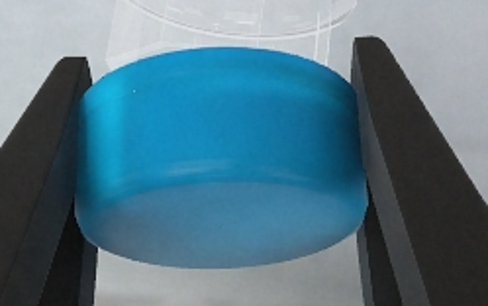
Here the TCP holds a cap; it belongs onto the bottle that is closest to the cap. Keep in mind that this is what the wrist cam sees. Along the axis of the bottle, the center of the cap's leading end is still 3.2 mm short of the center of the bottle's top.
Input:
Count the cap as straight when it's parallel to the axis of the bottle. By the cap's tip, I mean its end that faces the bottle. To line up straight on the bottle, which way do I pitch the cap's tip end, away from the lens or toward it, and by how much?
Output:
Toward the lens, 7.8°

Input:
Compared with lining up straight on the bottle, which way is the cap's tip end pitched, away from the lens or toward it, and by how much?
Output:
Away from the lens, 7.8°

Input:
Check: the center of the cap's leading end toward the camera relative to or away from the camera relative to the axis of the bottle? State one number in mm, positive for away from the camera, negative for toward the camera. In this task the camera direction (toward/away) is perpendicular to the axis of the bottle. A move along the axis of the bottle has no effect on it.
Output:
-0.2

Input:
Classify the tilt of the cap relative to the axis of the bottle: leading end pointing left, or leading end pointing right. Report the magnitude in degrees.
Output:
left, 8.8°

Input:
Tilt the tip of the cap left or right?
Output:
Right

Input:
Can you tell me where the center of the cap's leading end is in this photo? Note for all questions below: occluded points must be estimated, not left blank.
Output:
(218, 111)

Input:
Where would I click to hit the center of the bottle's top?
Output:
(217, 85)

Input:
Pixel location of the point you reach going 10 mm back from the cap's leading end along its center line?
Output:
(221, 192)

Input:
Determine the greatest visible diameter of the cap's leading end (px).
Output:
281 px

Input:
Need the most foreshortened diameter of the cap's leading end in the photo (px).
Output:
119 px

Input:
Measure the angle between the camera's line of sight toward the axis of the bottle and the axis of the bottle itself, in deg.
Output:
71.1°

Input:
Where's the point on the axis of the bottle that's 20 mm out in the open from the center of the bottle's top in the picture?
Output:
(193, 255)

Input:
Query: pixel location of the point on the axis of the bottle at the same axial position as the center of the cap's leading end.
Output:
(213, 111)

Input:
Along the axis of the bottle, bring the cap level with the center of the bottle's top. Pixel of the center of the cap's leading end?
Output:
(222, 85)

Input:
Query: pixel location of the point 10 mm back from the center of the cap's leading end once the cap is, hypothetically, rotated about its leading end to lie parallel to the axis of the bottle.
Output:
(207, 195)

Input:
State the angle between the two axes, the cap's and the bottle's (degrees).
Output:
11.7°
